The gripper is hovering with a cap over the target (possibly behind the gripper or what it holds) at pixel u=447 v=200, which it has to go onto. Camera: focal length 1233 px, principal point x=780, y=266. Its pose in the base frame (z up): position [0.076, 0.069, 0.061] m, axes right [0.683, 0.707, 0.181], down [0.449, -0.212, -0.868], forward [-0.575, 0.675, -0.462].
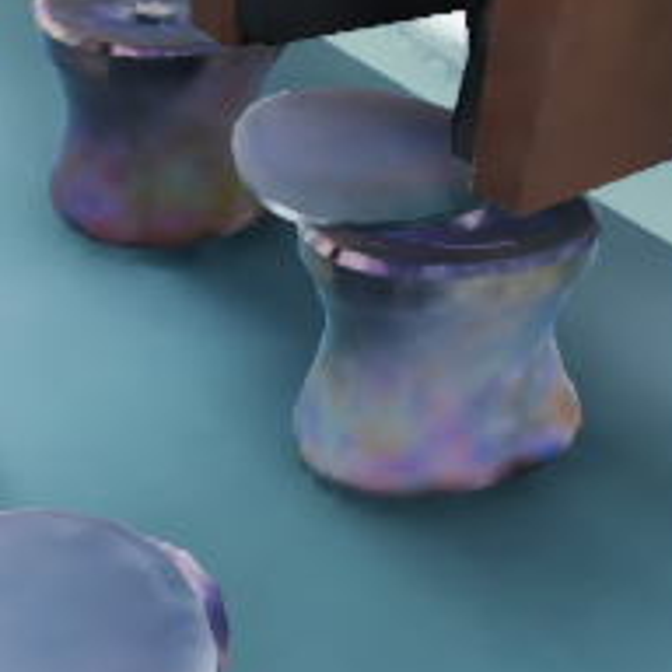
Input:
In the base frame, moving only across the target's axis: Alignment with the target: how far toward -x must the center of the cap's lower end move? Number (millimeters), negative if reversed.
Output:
2
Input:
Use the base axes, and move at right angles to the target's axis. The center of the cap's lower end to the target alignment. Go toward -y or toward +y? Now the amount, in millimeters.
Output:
8 mm +y
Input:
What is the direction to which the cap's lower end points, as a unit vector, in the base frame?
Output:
[-0.06, 0.01, -1.00]
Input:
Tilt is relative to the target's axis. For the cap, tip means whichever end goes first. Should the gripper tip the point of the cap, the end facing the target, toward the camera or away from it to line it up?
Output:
Toward the camera
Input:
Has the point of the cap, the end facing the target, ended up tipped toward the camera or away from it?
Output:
Away from it
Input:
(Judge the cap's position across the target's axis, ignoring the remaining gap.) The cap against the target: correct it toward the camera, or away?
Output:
away
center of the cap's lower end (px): x=373, y=162
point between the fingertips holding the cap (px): x=481, y=71
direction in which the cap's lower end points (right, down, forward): [-0.22, 0.84, 0.50]
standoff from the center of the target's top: 6 mm
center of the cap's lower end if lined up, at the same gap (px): x=452, y=136
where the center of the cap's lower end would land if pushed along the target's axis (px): x=371, y=230
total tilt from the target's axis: 3°
